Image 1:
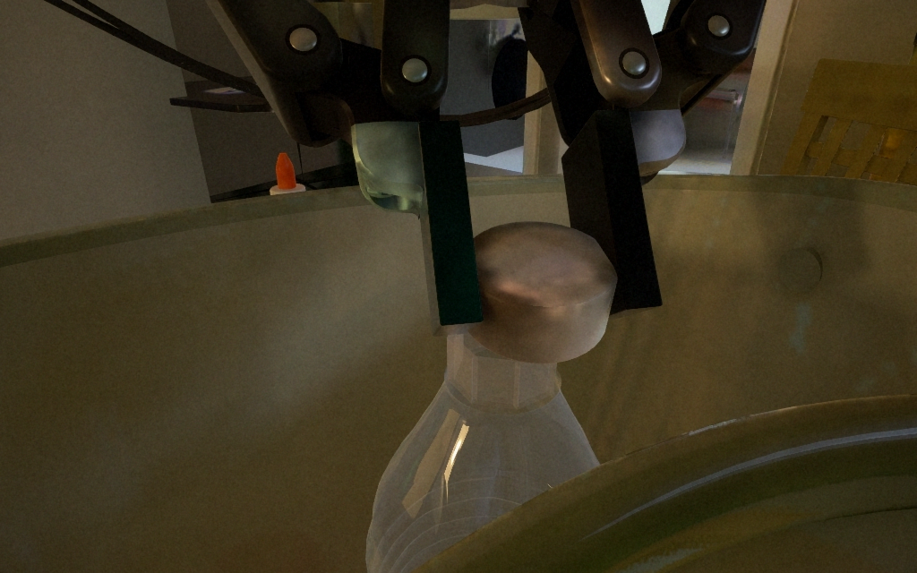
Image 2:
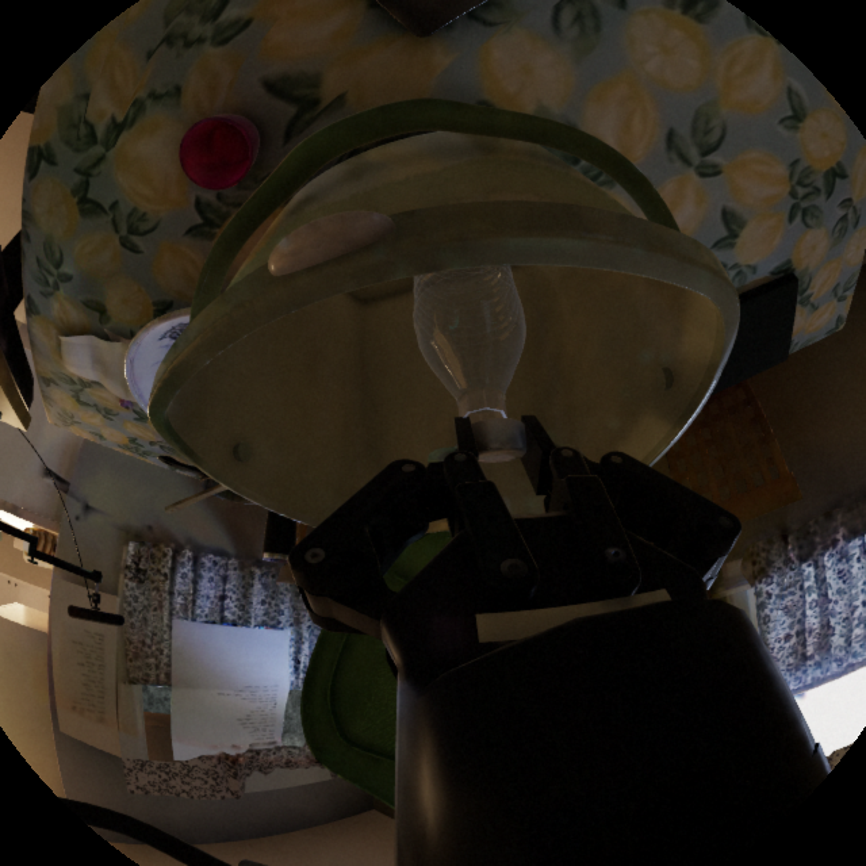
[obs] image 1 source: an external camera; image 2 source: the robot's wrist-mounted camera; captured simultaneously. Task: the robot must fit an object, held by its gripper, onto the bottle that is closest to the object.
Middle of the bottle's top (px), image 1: (504, 332)
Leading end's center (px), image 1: (532, 315)
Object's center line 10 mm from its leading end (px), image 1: (536, 274)
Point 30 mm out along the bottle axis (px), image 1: (510, 185)
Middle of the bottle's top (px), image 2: (483, 420)
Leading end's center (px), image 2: (495, 427)
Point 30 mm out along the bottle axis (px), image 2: (490, 480)
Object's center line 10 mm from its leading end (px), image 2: (497, 447)
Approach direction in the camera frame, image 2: [-0.04, -0.88, 0.47]
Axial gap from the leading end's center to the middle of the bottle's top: 3.6 mm
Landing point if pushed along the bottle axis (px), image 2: (494, 420)
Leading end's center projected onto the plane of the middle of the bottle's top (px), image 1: (531, 331)
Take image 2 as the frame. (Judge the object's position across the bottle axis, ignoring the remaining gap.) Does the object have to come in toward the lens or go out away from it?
in
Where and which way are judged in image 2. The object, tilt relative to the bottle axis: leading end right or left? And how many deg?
3° right
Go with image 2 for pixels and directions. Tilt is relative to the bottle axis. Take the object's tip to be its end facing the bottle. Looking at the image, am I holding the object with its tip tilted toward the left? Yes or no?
No
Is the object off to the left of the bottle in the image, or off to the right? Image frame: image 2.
It's off to the right.
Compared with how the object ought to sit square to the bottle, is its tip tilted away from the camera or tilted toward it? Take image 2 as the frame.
Toward it
